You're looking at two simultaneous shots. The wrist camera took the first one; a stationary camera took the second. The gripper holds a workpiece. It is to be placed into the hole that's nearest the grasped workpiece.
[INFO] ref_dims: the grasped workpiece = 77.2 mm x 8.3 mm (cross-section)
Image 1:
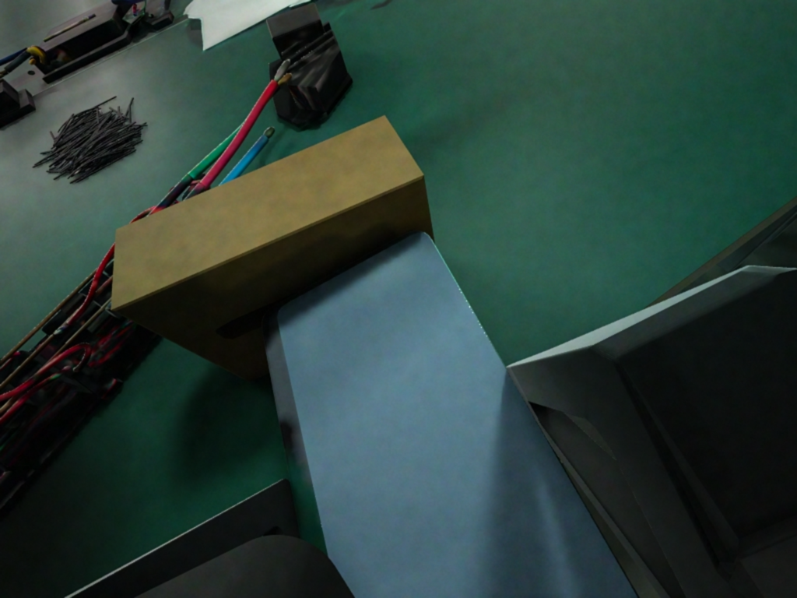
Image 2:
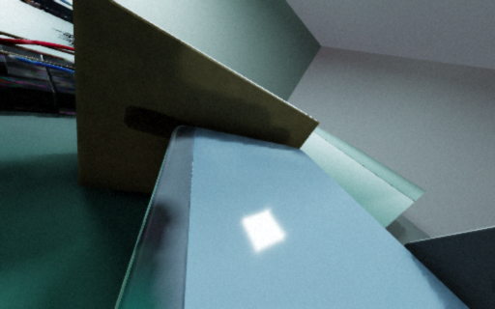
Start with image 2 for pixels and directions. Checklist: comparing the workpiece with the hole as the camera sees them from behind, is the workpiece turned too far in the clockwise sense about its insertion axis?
No

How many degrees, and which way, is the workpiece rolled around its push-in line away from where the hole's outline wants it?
8° counterclockwise.

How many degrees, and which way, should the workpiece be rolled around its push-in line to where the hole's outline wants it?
8° clockwise.

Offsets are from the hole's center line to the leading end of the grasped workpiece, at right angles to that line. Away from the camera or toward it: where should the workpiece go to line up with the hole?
Toward it

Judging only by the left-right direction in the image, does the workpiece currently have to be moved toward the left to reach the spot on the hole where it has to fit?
Yes
